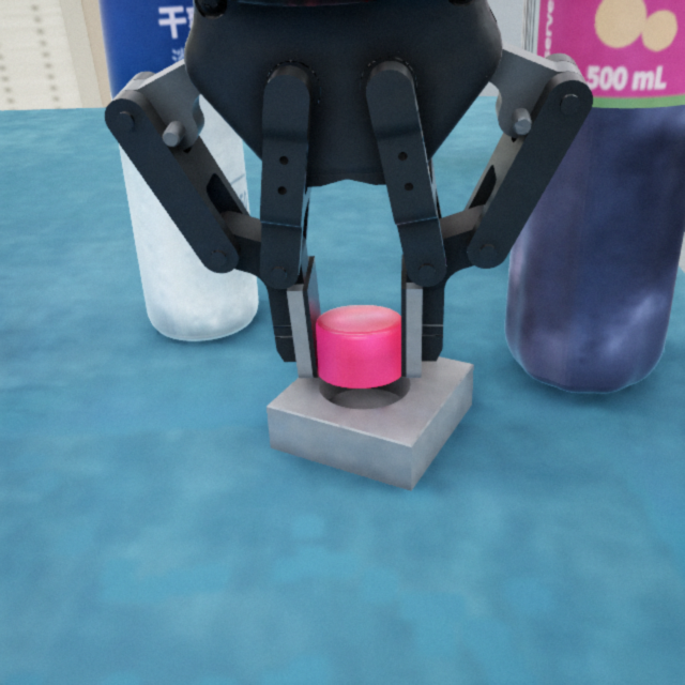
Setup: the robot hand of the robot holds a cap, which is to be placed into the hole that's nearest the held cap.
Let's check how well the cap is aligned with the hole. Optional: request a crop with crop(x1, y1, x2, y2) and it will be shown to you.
crop(300, 280, 480, 460)
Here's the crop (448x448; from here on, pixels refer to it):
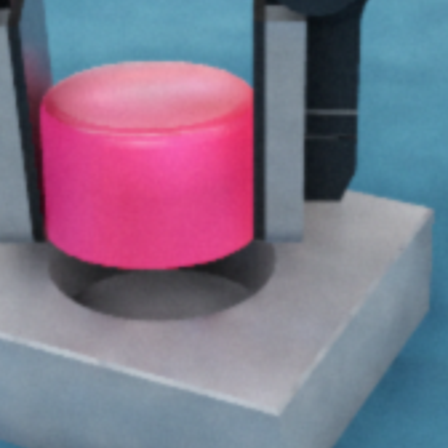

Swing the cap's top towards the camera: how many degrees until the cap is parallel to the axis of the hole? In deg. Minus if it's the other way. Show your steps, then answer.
If it were straight, the cap would be seen about 59° from end-on
It's seen about 66° from end-on
Its top leans 66 - 59 = 7° farther from the camera, so its lower end points closer to the camera
Final answer: 7

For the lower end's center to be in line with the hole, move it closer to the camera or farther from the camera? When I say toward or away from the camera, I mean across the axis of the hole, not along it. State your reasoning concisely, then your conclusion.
Lower end at (152, 222), hole at (161, 257)
Gap along the axis ≈ 4.5 mm
Pushed straight in, it lands at (153, 250)
Its miss has a component of 7.9 px farther from the camera
Scale that way ≈ 3.74 px/mm
Offset = 7.9 / 3.74 = 2.1 mm
Final answer: Closer

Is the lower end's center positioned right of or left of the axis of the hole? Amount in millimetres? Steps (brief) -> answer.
Lower end at (152, 222), hole at (161, 257)
Gap along the axis ≈ 4.5 mm
Pushed straight in, it lands at (153, 250)
Its miss has a component of 8.2 px left
Scale that way ≈ 7.16 px/mm
Offset = 8.2 / 7.16 = 1.1 mm
Final answer: Left, 1.1 mm
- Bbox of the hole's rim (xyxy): [47, 200, 276, 321]
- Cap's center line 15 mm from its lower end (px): (149, 122)
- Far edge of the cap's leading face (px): (151, 180)
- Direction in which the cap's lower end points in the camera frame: [0.03, 0.93, 0.38]
